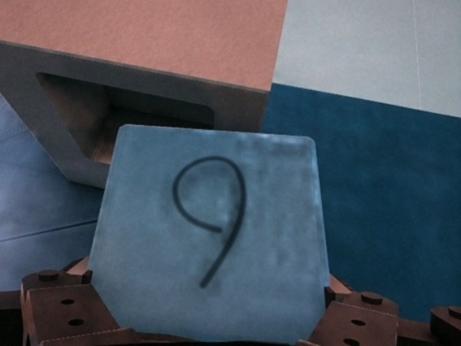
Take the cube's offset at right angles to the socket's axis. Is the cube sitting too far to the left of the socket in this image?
No

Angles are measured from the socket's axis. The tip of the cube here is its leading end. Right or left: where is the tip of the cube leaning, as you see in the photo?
left

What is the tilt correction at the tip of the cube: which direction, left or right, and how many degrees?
Right, 10°

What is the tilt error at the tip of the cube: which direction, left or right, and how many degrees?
Left, 10°

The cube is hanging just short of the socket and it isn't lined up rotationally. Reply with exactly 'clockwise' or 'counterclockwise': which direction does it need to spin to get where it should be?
counterclockwise

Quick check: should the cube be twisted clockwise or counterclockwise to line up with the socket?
counterclockwise

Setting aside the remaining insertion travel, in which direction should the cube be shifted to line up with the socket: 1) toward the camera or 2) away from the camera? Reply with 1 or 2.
2
